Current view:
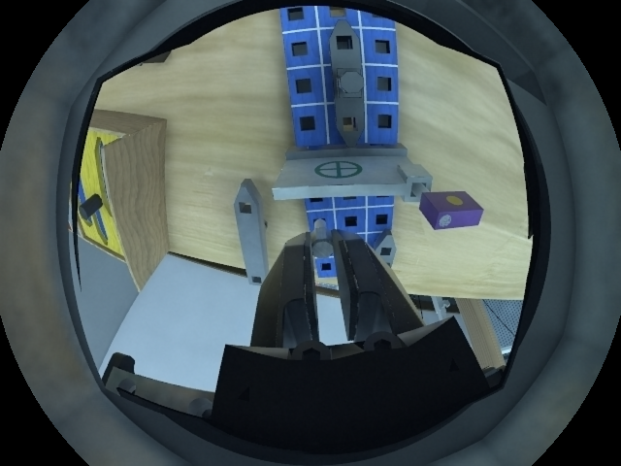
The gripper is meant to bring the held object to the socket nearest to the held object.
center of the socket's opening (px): (315, 196)
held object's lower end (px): (320, 221)
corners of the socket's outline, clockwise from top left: (309, 191), (321, 190), (322, 201), (310, 202)
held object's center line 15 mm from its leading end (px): (321, 236)
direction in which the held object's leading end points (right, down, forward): [-0.01, -0.51, 0.86]
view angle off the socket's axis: 28.2°
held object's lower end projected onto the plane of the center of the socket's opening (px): (321, 198)
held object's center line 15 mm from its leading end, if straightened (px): (318, 239)
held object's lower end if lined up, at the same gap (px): (313, 219)

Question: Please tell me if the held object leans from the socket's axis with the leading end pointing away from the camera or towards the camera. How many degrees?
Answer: 7.0° away

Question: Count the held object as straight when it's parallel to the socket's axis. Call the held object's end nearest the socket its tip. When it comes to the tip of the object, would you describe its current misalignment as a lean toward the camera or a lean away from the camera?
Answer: Away
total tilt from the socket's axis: 8.1°
